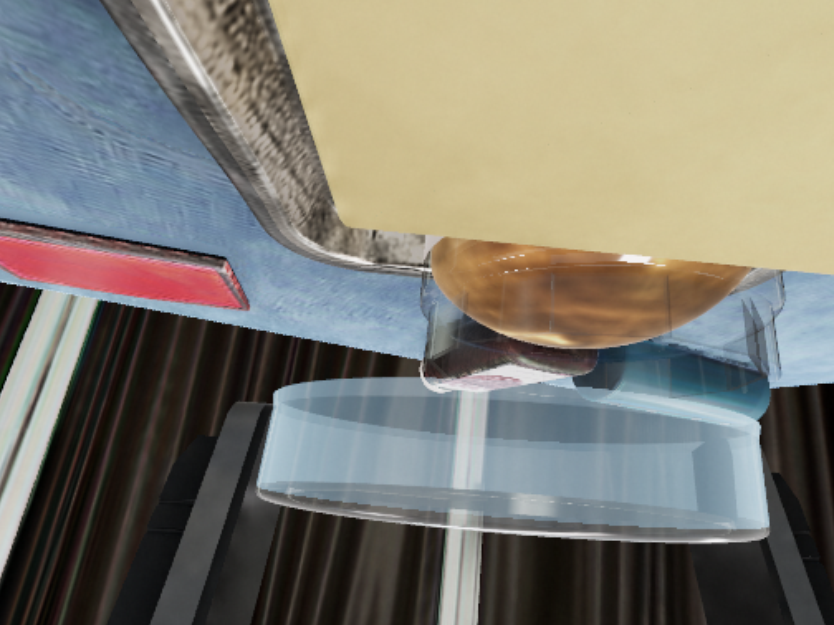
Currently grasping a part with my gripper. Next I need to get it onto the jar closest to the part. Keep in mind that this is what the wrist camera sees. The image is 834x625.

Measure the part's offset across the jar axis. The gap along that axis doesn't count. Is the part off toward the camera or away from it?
toward
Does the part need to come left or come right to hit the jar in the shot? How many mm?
Right, 16.4 mm
